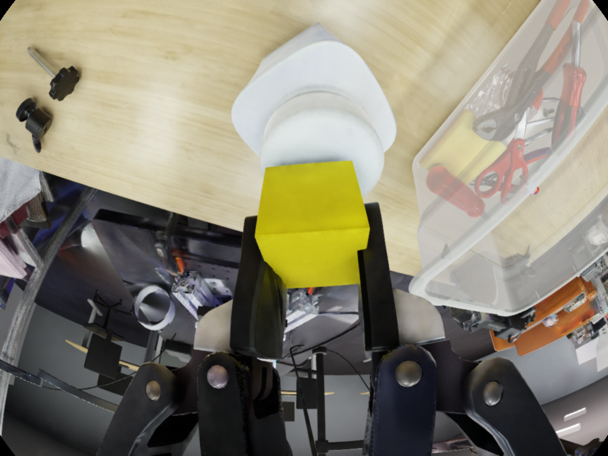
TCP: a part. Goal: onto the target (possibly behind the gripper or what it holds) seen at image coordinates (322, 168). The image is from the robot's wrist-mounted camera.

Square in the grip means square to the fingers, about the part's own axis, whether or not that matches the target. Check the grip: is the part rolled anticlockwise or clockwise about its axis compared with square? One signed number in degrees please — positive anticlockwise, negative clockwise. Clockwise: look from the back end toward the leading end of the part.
-6

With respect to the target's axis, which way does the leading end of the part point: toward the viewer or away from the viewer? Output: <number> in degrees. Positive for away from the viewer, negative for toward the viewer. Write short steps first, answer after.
Leading end at [311, 195]
20 mm back along its center line: [314, 246]
If it were straight, that would be at [314, 246]
The difference has a component of 0.4 px away from the viewer
At about 2.29 px/mm, that's 0.4 / 2.29 = 0.2 mm
Its back end leans asin(0.2 / 20) = 1° that way, so its leading end points toward the viewer
Answer: -1

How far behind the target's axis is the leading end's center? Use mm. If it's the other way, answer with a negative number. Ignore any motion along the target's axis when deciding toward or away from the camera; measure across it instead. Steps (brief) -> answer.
Leading end at [311, 195], target at [322, 168]
Gap along the axis ≈ 4.1 mm
Pushed straight on, it lands at [311, 187]
Its miss has a component of 17.7 px away from the viewer
Scale that way ≈ 2.48 px/mm
Offset = 17.7 / 2.48 = 7.1 mm
Answer: 7.1

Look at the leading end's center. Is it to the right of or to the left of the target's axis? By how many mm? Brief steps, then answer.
Leading end at [311, 195], target at [322, 168]
Gap along the axis ≈ 4.1 mm
Pushed straight on, it lands at [311, 187]
Its miss has a component of 12.9 px to the left
Scale that way ≈ 3.16 px/mm
Offset = 12.9 / 3.16 = 4.1 mm
Answer: Left, 4.1 mm

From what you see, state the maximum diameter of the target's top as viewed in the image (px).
126 px

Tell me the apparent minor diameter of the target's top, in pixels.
103 px

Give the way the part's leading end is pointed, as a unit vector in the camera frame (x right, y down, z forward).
[-0.01, -0.76, 0.65]
